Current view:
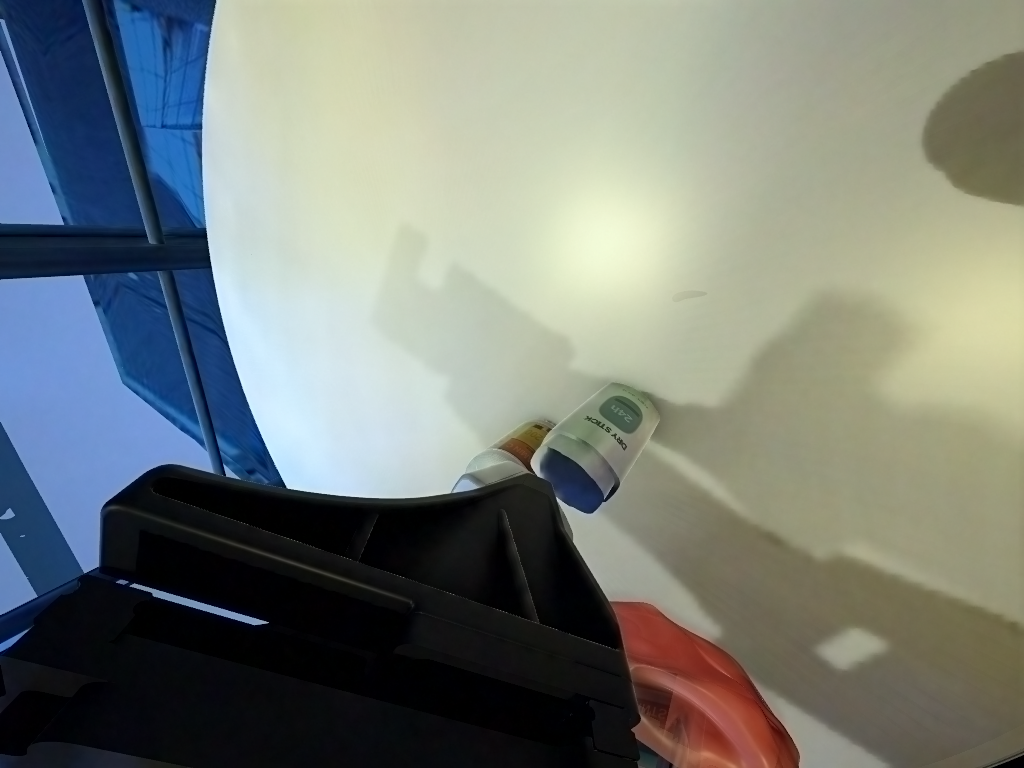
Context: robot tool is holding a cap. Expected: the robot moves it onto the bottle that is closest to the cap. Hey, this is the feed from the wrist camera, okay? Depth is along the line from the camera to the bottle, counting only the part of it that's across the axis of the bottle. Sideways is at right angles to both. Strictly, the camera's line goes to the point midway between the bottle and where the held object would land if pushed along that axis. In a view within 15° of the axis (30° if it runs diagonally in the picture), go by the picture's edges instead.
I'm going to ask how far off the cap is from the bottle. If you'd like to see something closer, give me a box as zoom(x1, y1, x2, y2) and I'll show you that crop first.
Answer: zoom(430, 390, 670, 630)
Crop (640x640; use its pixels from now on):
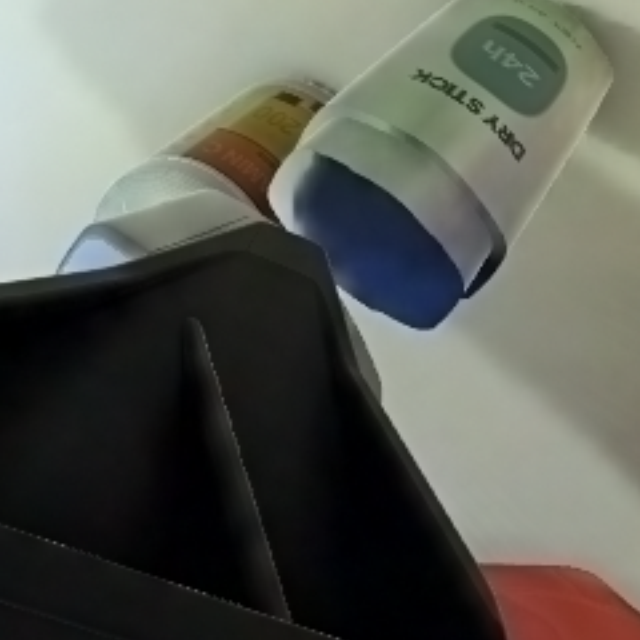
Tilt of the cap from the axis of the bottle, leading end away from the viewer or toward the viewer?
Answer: away
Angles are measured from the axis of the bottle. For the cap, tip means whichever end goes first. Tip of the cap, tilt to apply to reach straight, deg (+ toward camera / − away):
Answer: 8°
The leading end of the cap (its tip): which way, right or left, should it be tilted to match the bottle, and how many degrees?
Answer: Left, 13°
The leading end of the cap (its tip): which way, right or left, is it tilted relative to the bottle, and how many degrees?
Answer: Right, 13°
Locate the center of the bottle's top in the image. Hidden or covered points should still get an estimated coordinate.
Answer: [360, 239]
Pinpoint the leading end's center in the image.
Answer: [262, 319]
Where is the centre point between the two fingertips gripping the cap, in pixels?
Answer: [233, 306]
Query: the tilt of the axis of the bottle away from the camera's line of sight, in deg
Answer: 40
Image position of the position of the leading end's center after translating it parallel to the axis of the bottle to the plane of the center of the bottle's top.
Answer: [349, 225]
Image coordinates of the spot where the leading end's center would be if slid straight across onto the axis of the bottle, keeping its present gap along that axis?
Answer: [274, 336]
